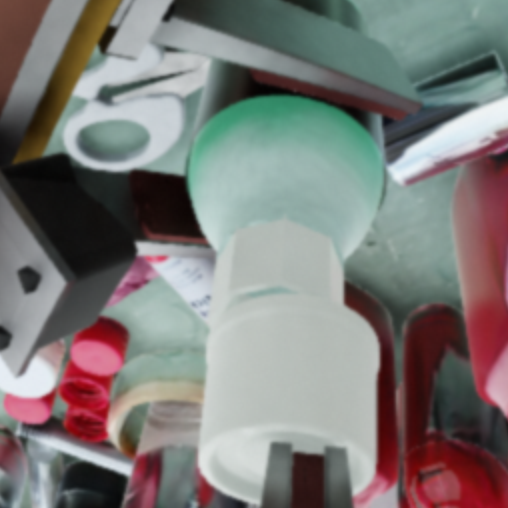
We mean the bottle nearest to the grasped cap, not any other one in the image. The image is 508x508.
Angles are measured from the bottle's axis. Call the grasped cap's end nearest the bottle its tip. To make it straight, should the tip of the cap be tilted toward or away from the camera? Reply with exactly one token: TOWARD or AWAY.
AWAY

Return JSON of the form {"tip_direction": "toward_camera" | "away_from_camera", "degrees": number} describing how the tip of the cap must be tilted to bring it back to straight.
{"tip_direction": "away_from_camera", "degrees": 3.4}

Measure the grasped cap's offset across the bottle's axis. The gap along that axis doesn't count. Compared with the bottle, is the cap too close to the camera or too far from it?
Too close

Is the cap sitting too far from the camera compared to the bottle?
No

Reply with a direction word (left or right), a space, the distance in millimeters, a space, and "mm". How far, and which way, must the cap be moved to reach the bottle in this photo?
left 3.4 mm

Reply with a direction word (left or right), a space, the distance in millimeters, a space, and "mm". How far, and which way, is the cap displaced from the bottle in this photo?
right 3.4 mm
